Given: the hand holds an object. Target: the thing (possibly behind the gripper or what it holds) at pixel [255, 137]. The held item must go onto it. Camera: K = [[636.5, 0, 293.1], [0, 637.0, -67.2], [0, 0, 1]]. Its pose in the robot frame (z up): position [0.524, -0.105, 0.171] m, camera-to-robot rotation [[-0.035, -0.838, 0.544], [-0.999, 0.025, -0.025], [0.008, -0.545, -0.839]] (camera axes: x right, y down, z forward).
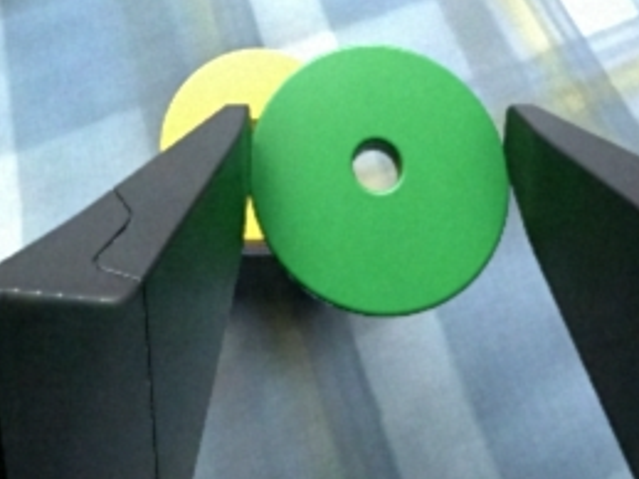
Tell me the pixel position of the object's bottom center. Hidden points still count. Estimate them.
[373, 175]
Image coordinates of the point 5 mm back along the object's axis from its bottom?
[375, 168]
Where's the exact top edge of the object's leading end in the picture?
[365, 58]
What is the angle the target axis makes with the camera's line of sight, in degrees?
15 degrees
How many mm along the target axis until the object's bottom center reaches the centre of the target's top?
31.0 mm
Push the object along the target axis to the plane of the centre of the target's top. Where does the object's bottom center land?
[357, 207]
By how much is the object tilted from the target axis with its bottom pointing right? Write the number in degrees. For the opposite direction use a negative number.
1
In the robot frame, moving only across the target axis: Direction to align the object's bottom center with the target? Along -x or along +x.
+x
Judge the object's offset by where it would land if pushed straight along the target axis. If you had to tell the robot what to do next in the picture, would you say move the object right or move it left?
I'd say move it left.
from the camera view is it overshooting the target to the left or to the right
to the right
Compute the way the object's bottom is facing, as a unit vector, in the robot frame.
[0.00, -0.02, -1.00]
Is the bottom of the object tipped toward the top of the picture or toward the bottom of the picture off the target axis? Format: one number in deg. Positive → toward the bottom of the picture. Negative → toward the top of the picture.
0
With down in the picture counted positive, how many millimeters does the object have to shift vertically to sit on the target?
-14.9 mm
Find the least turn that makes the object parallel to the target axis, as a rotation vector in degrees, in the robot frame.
[1, 0, 0]
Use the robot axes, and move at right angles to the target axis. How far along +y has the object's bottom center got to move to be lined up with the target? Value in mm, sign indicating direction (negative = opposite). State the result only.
21.9
